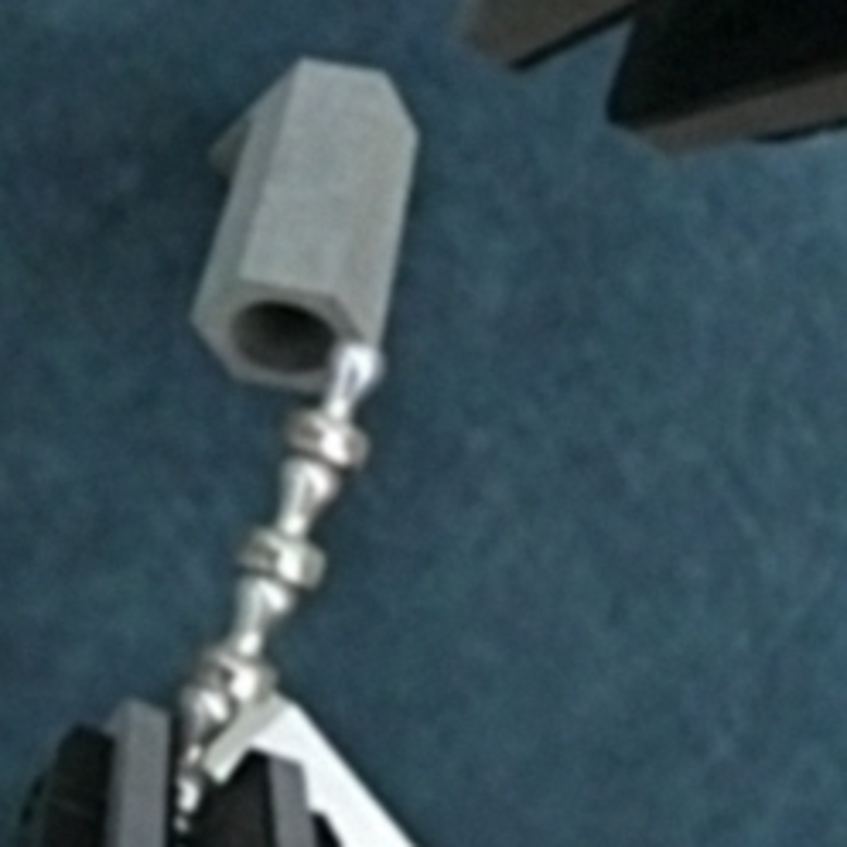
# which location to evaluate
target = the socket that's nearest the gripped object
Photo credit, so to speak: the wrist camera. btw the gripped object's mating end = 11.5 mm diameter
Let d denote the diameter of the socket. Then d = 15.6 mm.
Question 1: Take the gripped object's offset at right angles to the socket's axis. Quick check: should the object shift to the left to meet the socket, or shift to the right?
It should shift to the left.
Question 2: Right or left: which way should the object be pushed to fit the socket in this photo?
It should be pushed to the left.
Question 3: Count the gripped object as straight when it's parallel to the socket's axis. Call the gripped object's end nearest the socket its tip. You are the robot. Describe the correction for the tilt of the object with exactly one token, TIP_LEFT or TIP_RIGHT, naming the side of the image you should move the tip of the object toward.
TIP_LEFT
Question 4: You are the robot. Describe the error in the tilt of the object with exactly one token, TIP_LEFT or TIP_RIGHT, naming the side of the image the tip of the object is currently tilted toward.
TIP_RIGHT
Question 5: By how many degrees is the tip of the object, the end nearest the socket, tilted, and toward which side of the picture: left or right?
9° to the right
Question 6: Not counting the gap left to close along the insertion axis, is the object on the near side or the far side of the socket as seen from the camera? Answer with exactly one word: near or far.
near
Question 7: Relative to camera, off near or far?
Near
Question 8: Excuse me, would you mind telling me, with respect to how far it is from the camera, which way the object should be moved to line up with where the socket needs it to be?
Farther from the camera
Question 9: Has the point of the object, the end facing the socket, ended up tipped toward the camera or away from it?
Toward the camera
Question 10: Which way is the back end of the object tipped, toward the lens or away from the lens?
Away from the lens
